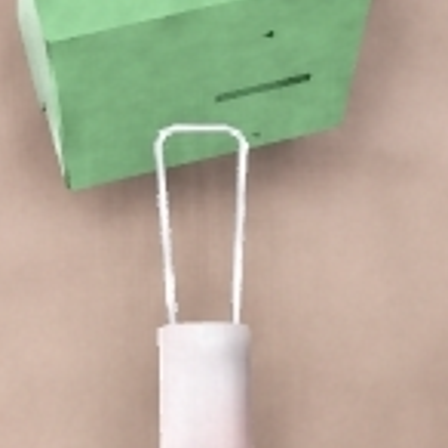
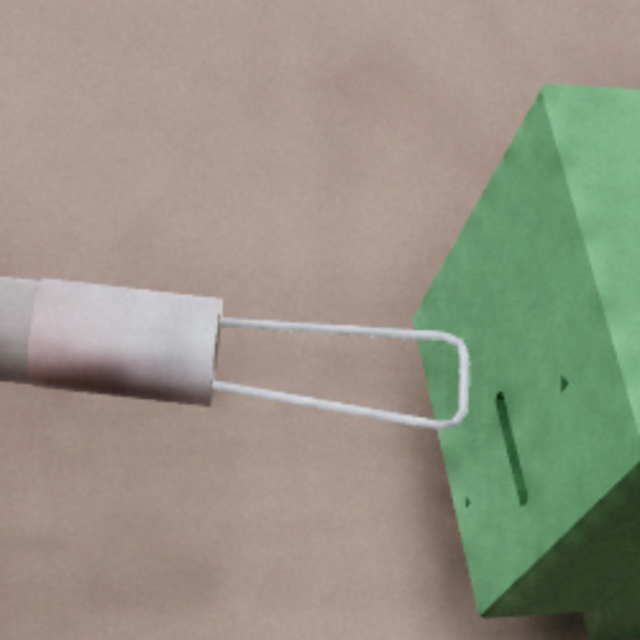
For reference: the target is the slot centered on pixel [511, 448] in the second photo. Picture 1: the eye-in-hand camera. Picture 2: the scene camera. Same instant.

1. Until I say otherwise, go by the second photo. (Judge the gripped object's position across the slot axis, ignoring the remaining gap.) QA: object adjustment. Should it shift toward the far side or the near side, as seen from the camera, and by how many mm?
Near side, 6.6 mm
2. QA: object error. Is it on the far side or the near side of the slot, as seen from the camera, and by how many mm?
Far side, 6.6 mm
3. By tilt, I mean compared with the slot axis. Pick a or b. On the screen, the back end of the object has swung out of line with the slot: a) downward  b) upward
b
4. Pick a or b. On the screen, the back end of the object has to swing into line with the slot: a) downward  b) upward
a
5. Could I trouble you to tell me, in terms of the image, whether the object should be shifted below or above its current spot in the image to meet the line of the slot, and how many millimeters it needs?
Below, 7.2 mm
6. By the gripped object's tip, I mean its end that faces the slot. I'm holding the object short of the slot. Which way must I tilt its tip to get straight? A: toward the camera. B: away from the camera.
B
